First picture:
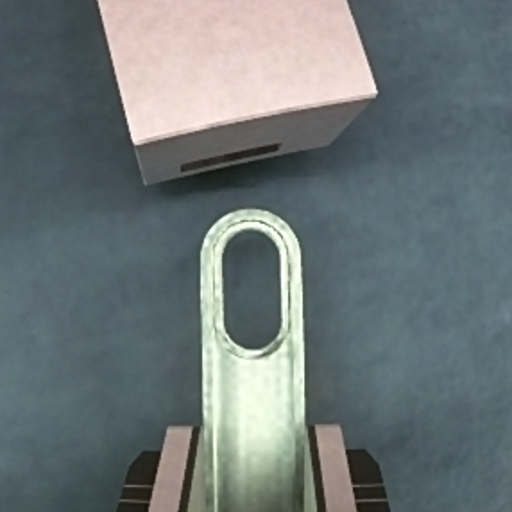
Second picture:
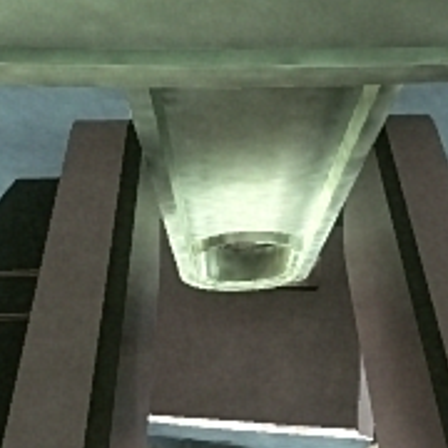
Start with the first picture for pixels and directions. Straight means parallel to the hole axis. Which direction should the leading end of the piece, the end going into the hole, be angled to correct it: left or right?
left

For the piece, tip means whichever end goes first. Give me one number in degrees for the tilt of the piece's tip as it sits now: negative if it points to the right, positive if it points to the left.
-13°

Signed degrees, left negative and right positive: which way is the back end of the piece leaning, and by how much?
-13°

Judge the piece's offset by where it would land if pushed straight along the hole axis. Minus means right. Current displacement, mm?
-0.9 mm

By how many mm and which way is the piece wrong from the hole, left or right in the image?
0.9 mm right

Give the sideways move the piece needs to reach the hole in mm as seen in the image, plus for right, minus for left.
-0.9 mm

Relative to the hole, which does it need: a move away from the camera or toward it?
away
